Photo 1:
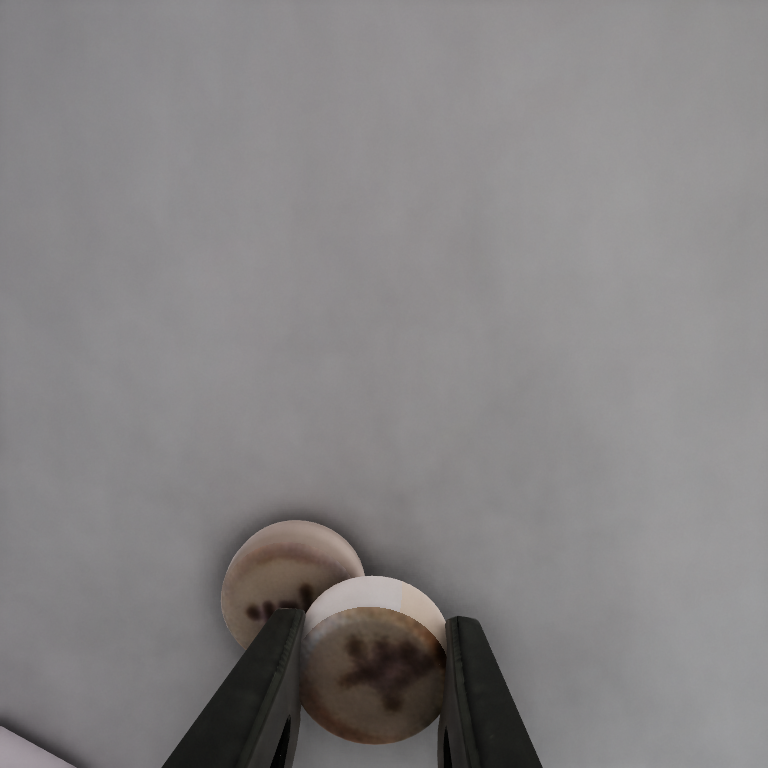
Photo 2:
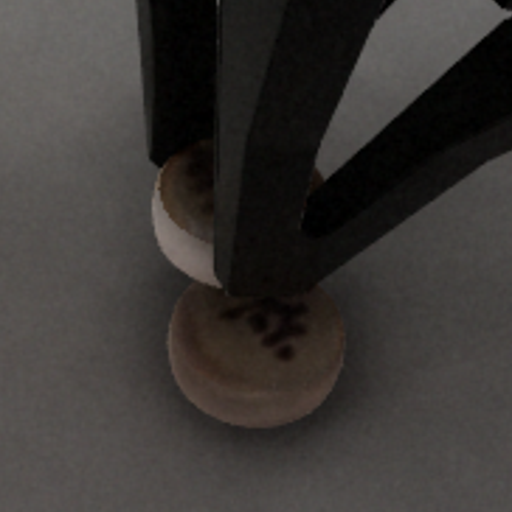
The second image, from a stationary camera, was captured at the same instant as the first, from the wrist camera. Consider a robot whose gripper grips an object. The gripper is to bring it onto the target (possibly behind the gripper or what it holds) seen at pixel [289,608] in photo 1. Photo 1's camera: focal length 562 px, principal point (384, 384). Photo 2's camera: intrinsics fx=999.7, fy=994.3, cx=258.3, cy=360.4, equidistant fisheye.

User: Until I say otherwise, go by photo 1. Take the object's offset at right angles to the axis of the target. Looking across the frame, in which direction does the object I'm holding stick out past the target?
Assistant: To the right.
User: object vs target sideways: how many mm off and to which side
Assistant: 15.9 mm, right
